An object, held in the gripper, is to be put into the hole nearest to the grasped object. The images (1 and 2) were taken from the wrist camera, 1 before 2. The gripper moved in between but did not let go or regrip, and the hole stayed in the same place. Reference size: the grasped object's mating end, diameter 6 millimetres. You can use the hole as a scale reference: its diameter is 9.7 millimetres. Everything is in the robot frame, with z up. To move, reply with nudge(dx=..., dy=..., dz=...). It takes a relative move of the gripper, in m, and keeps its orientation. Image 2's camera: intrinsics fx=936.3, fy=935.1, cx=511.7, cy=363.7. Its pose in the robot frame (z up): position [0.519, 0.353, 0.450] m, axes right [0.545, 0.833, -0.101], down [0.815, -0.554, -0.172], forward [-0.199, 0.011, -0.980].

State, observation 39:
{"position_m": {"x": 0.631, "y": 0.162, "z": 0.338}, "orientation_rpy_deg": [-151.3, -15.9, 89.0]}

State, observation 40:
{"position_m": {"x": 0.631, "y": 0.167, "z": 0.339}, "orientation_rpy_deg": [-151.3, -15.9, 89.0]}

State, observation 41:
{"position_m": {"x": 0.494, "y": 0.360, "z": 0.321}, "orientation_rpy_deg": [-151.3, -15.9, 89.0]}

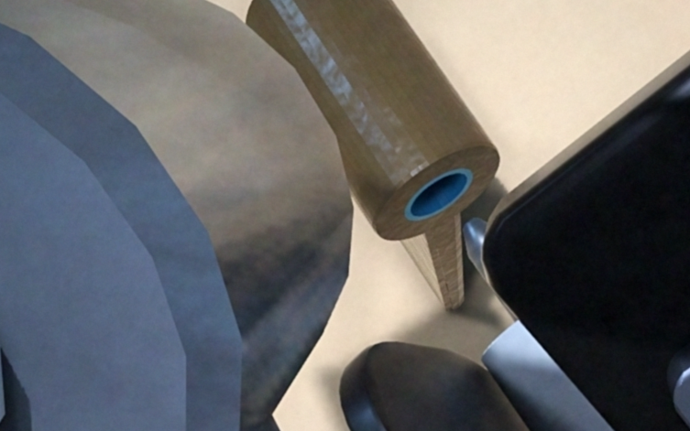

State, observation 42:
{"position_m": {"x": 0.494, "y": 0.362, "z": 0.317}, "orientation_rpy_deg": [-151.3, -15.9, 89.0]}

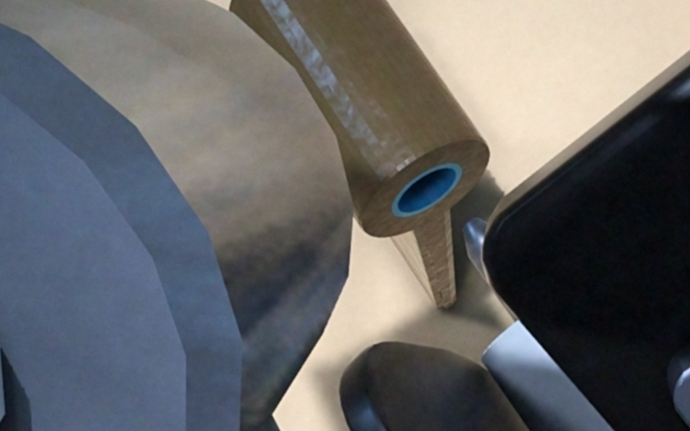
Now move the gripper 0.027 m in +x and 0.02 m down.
nudge(dx=0.027, dy=0.000, dz=-0.020)

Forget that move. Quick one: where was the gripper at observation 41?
{"x": 0.494, "y": 0.360, "z": 0.321}

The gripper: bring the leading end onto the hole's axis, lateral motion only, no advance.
nudge(dx=0.000, dy=-0.003, dz=0.004)
